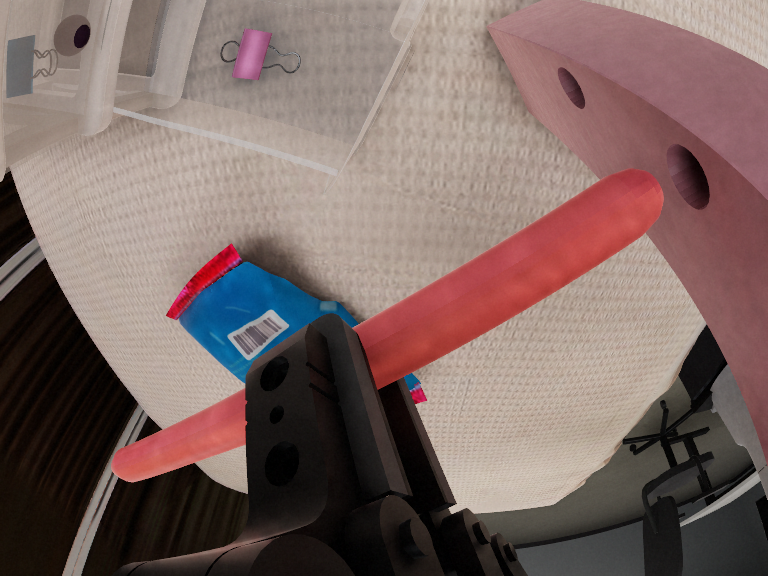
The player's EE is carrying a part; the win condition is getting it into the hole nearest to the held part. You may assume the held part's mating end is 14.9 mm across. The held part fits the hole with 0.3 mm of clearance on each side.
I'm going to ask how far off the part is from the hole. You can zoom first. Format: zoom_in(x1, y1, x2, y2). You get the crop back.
zoom_in(438, 70, 768, 400)
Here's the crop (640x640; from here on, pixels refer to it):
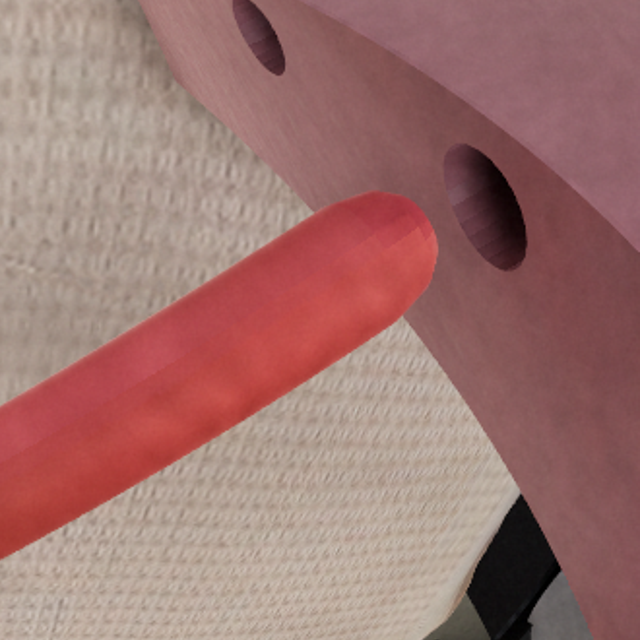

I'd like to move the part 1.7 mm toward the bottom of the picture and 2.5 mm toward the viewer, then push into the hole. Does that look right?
No. Tilt the part's back end 3° toward the top of the picture and 11° away from the viewer, pivoting on its leading end. Then make that move, and guide it straight in.

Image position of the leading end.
(410, 231)

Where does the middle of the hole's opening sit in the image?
(483, 208)

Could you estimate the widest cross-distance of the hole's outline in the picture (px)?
139 px

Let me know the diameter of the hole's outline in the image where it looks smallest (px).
62 px

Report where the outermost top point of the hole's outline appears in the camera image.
(450, 146)

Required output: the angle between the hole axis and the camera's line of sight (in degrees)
59°

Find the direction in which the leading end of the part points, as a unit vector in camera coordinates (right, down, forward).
[0.85, -0.49, -0.20]

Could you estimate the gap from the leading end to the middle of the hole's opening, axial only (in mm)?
9.6 mm

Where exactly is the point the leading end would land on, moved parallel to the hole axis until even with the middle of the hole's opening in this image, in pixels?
(467, 199)
